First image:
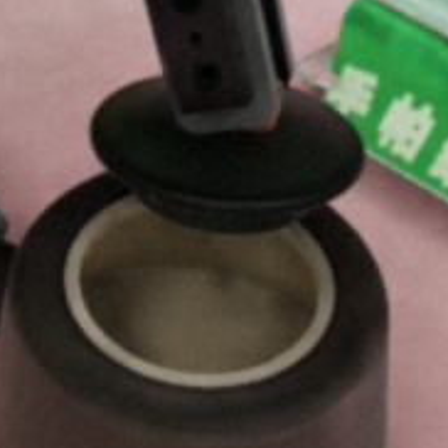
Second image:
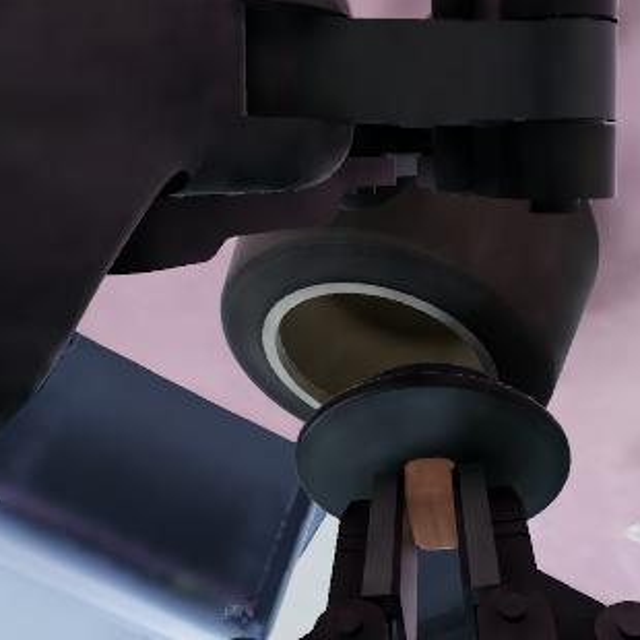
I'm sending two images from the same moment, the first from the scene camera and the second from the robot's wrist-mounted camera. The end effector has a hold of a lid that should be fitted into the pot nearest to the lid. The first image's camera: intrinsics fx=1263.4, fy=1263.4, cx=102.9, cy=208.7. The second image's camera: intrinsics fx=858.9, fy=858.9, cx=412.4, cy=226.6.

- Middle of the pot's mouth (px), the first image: [199, 278]
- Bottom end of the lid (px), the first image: [220, 183]
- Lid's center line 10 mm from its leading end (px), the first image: [225, 145]
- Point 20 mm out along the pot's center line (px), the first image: [206, 215]
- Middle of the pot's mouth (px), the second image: [378, 367]
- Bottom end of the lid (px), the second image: [432, 421]
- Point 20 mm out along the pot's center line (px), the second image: [355, 435]
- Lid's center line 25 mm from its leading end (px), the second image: [431, 520]
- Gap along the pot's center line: 13.8 mm
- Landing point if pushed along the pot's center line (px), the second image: [444, 374]
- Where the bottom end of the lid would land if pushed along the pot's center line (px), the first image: [215, 226]
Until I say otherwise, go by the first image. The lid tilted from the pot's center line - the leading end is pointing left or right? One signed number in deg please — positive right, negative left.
-1
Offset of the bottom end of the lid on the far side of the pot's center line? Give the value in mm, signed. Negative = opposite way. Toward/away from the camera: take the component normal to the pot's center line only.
16.7
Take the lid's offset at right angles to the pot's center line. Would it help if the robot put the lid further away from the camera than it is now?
No
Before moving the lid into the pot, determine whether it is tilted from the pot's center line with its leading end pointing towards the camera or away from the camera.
Towards
